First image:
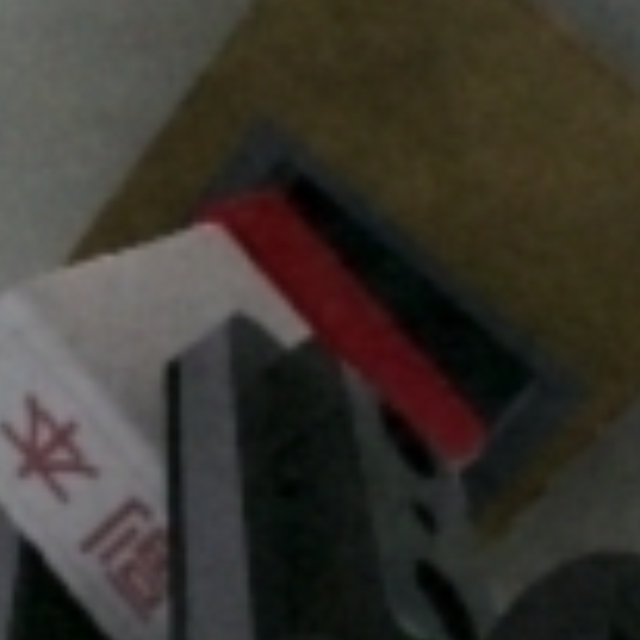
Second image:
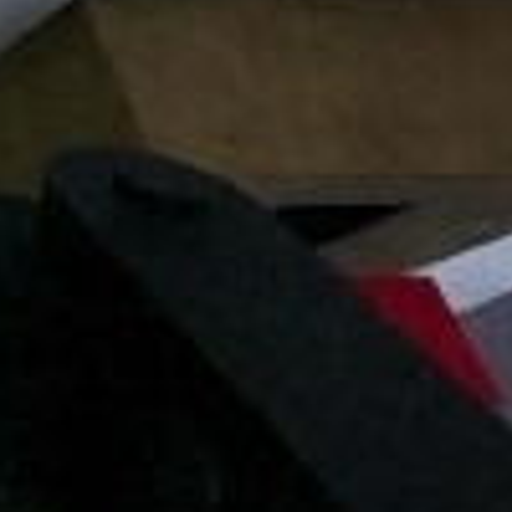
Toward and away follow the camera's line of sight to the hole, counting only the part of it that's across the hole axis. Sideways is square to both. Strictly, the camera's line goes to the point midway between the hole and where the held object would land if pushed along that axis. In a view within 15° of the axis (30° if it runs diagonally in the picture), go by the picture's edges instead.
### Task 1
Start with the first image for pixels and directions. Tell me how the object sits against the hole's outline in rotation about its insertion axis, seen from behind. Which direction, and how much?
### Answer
Clockwise, 8 degrees
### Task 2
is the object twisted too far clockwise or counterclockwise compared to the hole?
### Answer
clockwise
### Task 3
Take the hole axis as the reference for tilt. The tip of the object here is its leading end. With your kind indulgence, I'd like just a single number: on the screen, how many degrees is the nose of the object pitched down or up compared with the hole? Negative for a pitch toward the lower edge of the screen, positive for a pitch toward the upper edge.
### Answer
-2°
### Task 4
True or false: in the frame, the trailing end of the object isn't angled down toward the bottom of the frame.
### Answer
True
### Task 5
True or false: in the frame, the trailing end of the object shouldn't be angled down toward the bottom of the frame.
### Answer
False
